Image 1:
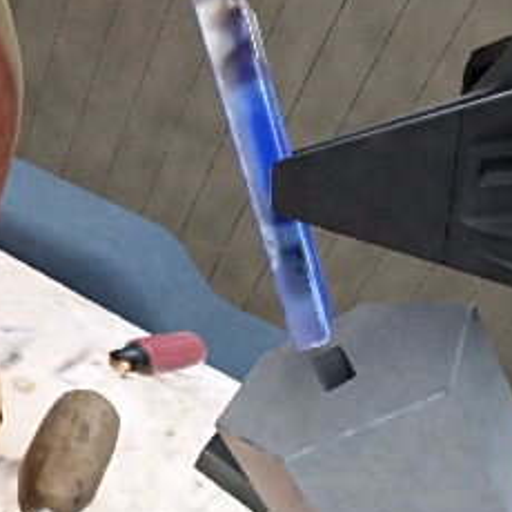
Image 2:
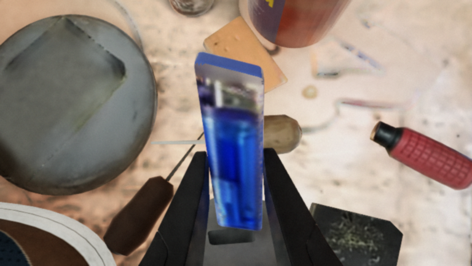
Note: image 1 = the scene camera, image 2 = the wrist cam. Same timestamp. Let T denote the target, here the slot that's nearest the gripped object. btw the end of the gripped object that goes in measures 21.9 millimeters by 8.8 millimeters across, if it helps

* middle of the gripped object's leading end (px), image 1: [315, 334]
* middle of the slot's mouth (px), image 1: [331, 367]
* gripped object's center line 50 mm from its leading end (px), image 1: [262, 144]
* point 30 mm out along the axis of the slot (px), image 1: [278, 270]
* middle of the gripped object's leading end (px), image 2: [239, 222]
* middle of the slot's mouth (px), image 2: [231, 236]
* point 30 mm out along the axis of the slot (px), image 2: [225, 184]
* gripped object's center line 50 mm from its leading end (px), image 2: [233, 139]
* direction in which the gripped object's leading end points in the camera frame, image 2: [0.05, 0.78, 0.63]
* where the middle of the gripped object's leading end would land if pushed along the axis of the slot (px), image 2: [240, 235]
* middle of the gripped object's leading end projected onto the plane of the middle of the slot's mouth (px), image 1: [329, 360]
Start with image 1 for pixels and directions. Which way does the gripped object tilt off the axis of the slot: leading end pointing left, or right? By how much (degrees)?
left, 12°
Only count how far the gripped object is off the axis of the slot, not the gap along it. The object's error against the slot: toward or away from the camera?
Away
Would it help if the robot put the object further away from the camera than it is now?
No
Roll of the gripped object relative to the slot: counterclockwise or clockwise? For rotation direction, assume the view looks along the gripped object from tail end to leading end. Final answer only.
clockwise
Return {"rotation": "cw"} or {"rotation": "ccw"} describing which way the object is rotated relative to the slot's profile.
{"rotation": "cw"}
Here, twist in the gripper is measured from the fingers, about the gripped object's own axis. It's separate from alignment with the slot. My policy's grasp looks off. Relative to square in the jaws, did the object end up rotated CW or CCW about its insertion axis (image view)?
CW
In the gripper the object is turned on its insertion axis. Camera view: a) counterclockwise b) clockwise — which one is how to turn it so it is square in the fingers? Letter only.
a
